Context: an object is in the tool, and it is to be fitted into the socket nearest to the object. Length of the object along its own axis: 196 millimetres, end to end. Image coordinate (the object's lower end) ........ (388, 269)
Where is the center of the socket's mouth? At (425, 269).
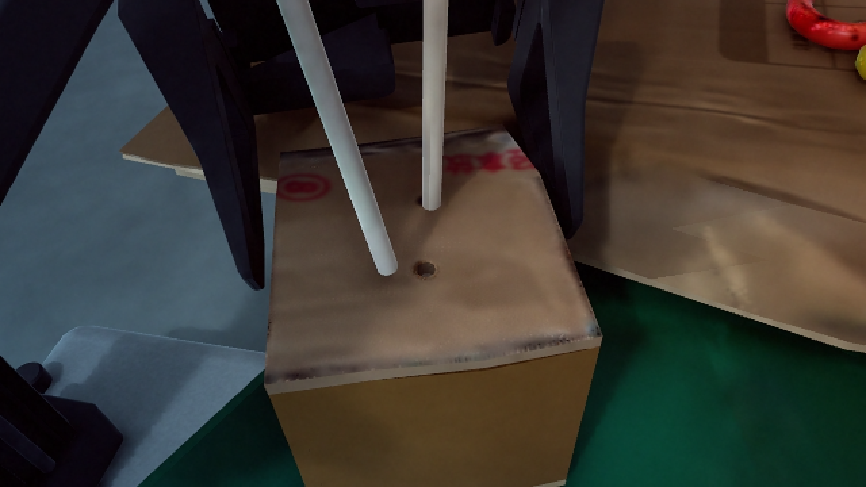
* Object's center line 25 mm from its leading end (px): (358, 186)
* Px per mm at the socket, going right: 4.3
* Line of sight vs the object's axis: 45.2 degrees
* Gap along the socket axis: 3.1 mm
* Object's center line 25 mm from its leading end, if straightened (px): (375, 188)
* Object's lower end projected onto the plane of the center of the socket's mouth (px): (390, 278)
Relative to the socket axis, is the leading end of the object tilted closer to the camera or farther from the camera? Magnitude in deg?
3.2 degrees closer
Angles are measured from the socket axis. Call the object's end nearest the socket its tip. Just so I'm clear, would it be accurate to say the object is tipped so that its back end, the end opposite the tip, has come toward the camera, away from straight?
No
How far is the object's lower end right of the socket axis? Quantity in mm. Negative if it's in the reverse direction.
-8.5
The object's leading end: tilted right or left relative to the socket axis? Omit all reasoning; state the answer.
Right
